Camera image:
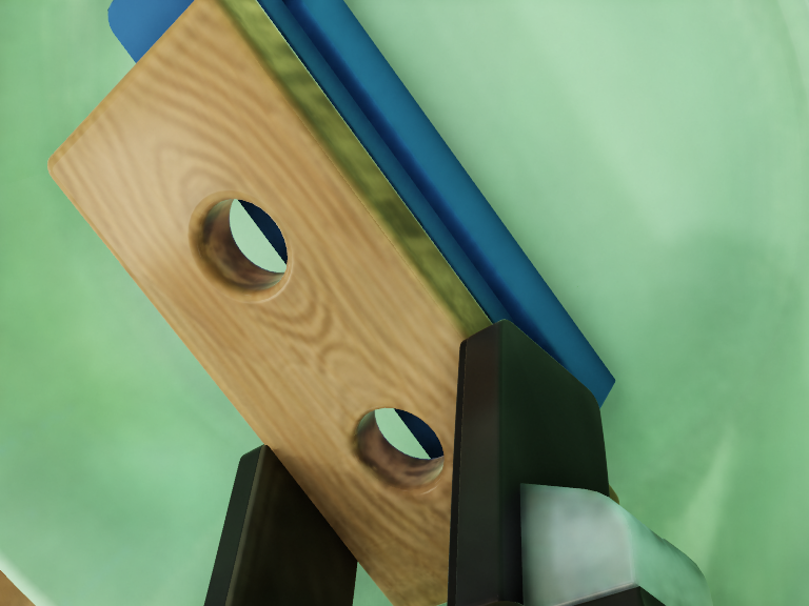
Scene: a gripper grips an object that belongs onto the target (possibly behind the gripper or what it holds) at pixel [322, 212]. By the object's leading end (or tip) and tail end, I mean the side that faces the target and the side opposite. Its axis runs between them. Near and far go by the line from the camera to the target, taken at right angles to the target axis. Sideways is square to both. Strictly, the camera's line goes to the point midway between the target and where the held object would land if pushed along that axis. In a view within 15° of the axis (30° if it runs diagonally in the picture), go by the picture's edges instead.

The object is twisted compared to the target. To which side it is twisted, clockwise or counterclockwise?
Clockwise
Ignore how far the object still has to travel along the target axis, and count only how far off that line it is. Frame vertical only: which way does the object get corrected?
Toward the top
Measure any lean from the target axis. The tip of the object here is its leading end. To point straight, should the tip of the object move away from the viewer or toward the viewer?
toward
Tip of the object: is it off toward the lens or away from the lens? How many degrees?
Away from the lens, 8°
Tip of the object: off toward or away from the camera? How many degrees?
Away, 8°
